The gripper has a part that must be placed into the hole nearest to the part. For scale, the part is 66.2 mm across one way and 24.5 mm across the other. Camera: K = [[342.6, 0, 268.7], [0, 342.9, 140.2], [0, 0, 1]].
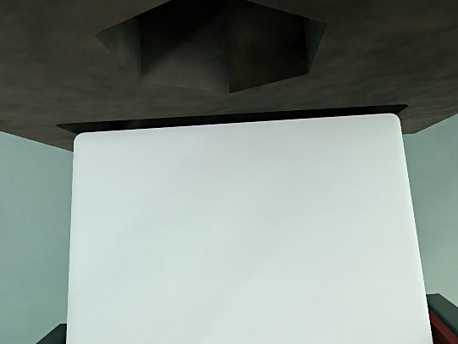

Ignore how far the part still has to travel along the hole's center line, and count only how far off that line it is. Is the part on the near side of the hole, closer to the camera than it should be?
No
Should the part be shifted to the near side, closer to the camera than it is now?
Yes
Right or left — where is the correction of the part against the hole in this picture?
Left
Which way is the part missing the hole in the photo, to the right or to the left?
It's missing it to the right.
